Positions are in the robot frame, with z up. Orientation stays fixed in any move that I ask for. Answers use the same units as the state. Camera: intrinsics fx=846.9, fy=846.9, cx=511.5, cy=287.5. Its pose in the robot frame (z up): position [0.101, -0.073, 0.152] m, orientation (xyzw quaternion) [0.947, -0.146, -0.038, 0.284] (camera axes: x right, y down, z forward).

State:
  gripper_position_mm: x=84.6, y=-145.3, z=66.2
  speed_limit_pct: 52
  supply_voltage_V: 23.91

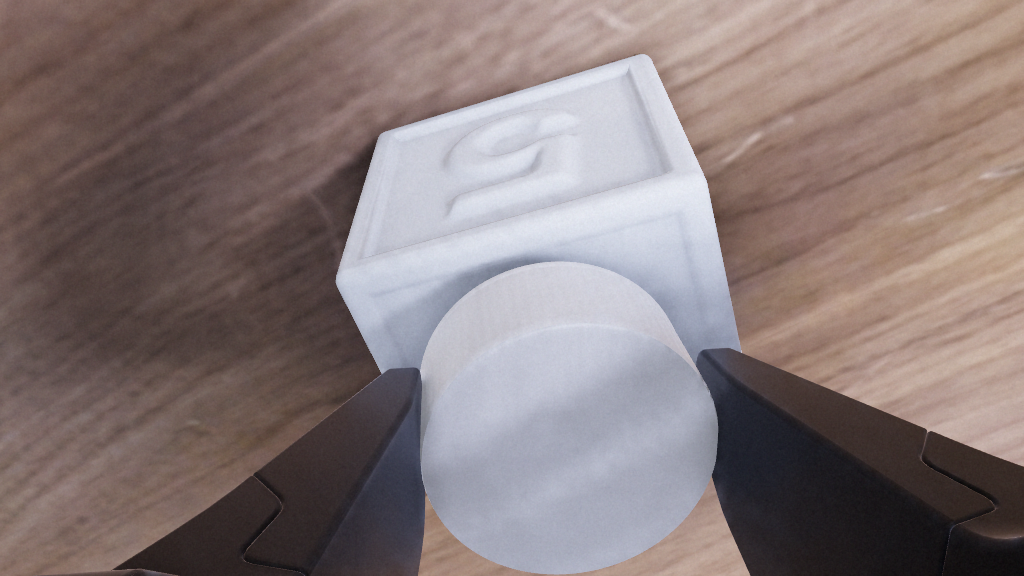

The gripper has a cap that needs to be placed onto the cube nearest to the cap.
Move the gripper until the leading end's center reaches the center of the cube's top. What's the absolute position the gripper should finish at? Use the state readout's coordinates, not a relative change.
x=85.2, y=-151.1, z=57.7
